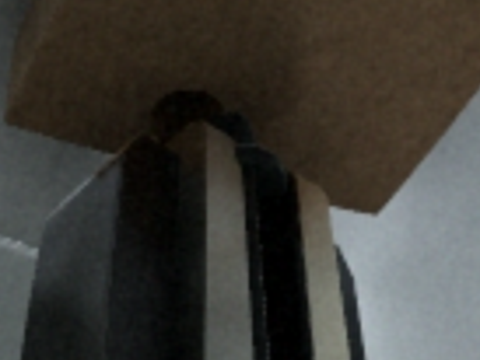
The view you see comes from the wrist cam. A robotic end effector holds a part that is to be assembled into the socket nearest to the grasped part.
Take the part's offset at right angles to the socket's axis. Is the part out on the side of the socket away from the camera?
Yes
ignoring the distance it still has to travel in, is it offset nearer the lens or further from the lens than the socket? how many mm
further from the lens, 1.8 mm
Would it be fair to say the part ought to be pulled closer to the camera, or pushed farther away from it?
pulled
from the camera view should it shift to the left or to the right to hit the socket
to the left
